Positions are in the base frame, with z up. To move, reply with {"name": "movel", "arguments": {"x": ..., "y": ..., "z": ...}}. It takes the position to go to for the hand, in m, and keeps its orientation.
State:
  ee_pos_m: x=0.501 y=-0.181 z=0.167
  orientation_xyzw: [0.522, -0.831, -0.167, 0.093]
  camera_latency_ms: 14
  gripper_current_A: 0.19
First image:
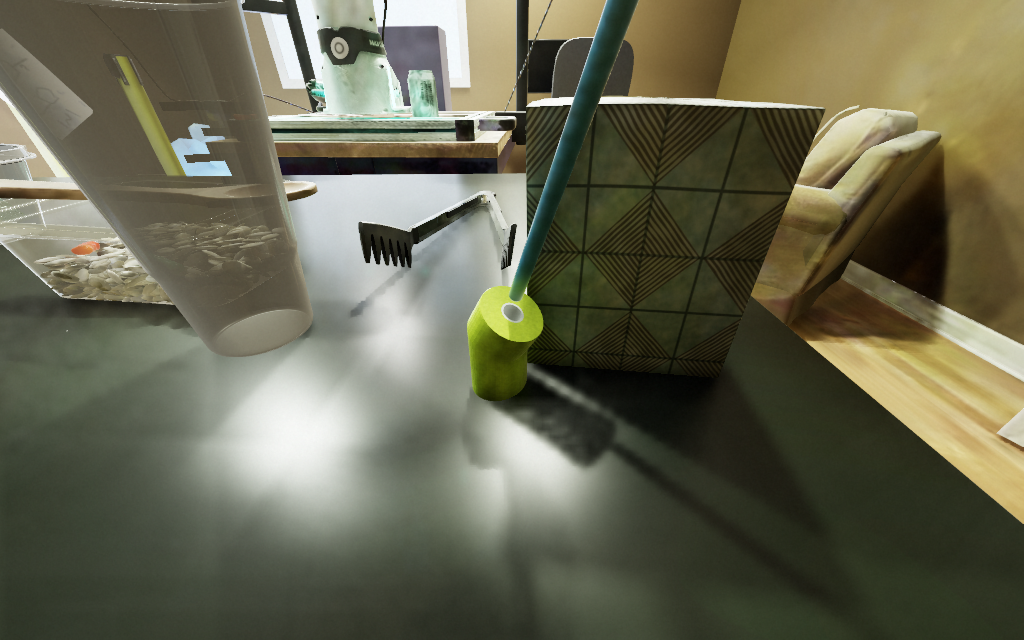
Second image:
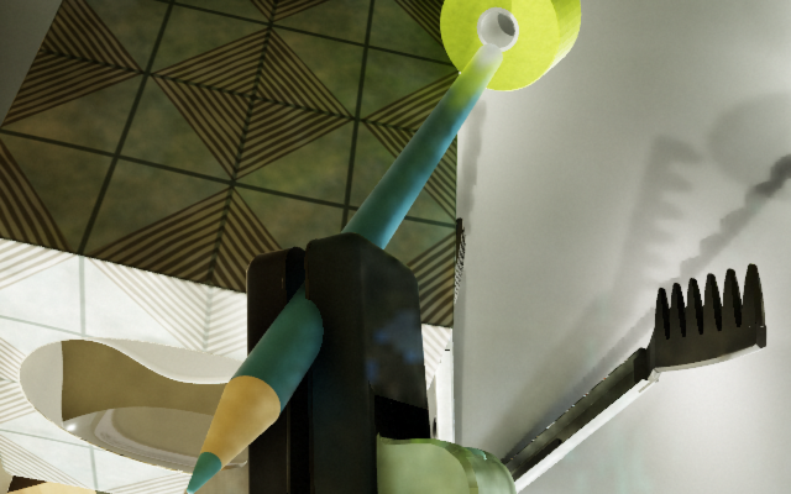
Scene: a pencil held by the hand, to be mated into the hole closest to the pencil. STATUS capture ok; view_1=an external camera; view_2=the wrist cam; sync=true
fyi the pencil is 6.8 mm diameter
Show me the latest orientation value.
[0.522, -0.831, -0.167, 0.093]

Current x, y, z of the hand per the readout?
x=0.501 y=-0.181 z=0.167
